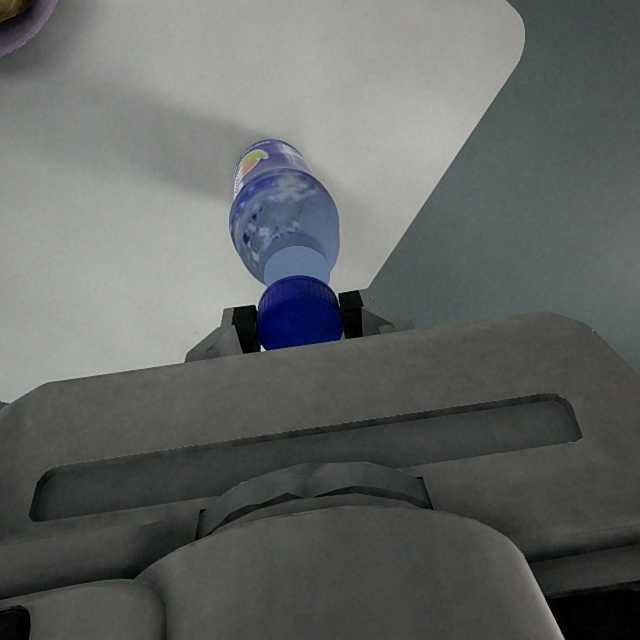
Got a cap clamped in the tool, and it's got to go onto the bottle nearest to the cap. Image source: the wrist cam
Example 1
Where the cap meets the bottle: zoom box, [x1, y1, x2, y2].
[200, 210, 380, 390]
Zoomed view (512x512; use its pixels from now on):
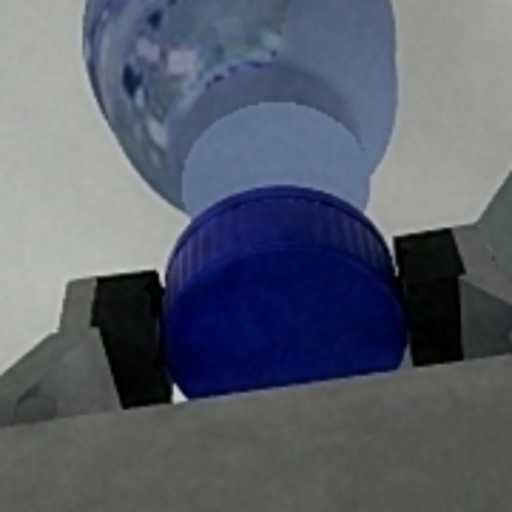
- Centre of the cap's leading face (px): (281, 286)
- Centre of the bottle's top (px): (278, 188)
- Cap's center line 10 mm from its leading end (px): (284, 319)
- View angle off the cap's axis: 34 degrees
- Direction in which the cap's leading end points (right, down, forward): [-0.11, -0.57, 0.81]
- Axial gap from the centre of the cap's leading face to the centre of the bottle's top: 17 mm
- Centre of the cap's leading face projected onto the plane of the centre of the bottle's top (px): (270, 237)
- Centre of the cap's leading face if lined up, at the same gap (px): (289, 235)
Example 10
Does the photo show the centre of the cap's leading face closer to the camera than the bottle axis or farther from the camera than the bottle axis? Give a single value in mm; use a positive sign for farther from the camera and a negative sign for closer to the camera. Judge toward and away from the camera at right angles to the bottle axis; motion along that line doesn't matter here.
10
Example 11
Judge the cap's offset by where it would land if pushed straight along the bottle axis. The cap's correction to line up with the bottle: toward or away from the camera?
Toward
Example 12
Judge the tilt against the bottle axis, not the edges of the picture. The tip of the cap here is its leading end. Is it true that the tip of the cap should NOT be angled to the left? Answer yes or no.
no
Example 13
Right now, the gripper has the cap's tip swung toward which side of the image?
Right
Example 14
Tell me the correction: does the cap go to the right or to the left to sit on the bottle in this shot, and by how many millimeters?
To the right, 3 millimeters
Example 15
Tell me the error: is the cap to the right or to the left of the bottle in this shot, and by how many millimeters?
To the left, 3 millimeters
